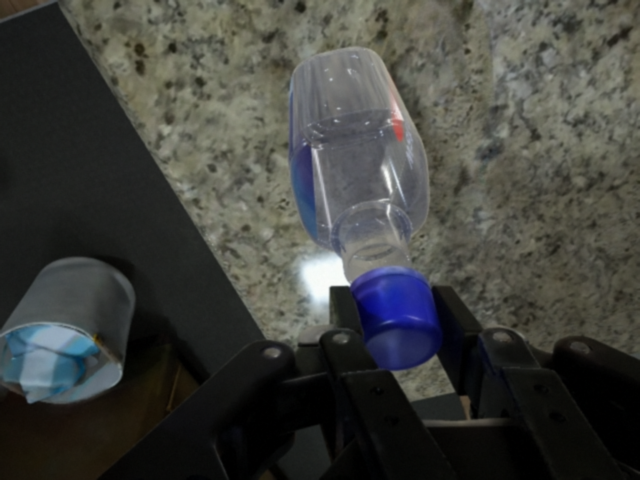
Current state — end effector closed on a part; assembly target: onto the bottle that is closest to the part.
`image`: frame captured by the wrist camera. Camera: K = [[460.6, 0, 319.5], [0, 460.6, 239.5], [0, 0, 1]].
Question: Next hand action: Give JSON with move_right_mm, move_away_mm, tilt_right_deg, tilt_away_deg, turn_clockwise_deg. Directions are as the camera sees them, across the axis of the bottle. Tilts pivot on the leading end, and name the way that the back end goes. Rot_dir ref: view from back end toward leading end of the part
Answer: {"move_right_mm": -1.5, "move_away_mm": -6.9, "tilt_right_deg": 1, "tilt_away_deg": -4, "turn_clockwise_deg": 0}
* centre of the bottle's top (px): (377, 267)
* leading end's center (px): (387, 294)
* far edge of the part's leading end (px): (393, 320)
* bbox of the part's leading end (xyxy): [345, 265, 430, 321]
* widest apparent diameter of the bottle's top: 69 px
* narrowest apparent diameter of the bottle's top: 50 px
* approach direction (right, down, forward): [-0.04, -0.62, 0.79]
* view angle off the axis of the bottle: 43°
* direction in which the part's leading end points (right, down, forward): [-0.04, -0.67, 0.74]
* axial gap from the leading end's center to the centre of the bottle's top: 7.9 mm
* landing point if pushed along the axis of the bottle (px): (384, 280)
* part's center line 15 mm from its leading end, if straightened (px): (395, 326)
